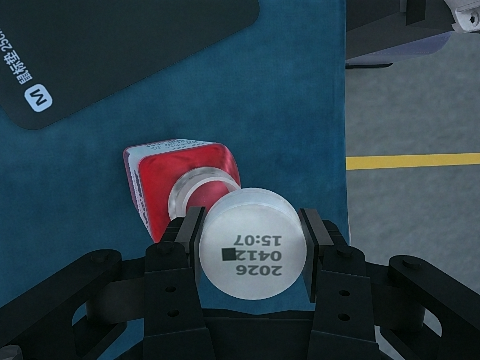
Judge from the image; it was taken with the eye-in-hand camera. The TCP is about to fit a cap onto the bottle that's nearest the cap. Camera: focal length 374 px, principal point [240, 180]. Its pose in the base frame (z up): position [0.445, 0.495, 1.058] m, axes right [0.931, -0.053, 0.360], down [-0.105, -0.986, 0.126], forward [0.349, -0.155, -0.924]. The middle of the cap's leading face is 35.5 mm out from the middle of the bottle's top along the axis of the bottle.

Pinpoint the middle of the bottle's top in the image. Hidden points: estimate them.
[215, 210]
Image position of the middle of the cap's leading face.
[252, 234]
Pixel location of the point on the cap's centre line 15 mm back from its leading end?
[252, 252]
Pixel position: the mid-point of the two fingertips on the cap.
[252, 233]
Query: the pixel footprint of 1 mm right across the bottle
2.0
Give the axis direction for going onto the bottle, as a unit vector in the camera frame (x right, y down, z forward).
[-0.36, -0.13, 0.92]
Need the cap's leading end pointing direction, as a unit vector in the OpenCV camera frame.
[0.02, -0.28, 0.96]
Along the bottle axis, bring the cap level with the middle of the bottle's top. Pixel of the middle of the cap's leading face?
[224, 215]
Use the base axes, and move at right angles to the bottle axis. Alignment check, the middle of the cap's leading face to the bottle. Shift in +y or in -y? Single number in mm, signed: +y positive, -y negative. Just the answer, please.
3
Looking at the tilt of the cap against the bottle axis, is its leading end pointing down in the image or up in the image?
up
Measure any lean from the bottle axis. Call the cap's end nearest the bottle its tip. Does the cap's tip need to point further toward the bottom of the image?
Yes
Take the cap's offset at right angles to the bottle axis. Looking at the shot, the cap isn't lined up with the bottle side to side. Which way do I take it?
Left
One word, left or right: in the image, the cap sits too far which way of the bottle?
right
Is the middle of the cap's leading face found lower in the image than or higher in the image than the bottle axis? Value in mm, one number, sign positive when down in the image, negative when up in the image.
3
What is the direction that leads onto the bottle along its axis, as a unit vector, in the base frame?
[0.00, 0.00, -1.00]
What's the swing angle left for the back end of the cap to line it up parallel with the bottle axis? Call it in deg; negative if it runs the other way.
-22
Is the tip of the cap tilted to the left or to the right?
The tip is tilted to the right.
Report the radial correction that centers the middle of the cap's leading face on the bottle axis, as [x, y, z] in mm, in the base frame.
[-4.1, 3.1, 0.0]
